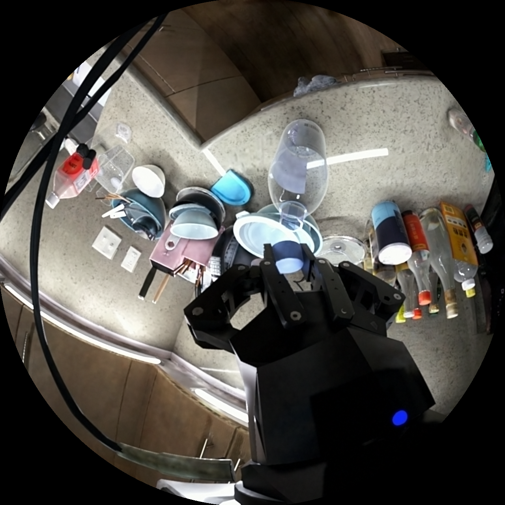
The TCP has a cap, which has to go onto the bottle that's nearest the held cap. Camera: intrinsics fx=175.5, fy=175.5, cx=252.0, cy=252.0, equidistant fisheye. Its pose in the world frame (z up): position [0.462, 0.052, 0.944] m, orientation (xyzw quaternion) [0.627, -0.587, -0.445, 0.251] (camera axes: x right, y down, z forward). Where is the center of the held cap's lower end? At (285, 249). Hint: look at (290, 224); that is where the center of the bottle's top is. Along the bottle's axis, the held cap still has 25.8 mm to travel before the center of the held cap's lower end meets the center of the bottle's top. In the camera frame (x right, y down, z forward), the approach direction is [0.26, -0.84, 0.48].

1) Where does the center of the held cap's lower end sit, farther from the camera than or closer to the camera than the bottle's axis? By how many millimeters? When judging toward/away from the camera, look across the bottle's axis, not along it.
Farther, 8.1 mm
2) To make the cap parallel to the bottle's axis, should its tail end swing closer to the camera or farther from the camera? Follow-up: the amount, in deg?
Farther, 3°
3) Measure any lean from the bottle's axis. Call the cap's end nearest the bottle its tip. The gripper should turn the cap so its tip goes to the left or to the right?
So the tip goes to the right.
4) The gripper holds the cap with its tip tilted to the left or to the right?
The tip is tilted to the left.
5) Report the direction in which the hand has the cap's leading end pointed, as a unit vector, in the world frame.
[-0.05, 0.27, -0.96]
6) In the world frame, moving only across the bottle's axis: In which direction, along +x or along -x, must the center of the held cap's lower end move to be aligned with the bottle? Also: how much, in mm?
+x, 8.1 mm
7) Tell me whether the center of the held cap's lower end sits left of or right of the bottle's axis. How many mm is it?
Left, 0.2 mm
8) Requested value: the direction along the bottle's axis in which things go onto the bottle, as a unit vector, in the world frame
[0.00, 0.00, -1.00]
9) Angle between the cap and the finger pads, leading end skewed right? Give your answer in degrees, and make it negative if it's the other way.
1
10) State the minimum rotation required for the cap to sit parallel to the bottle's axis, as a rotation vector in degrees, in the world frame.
[-16, -3, 0]
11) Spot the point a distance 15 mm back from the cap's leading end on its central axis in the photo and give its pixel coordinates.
(287, 263)
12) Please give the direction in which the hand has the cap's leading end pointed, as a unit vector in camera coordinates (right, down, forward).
[0.00, -0.83, 0.56]
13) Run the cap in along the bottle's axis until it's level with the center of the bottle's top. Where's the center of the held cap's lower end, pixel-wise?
(289, 229)
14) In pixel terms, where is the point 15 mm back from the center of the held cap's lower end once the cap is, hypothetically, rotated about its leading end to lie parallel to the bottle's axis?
(283, 263)
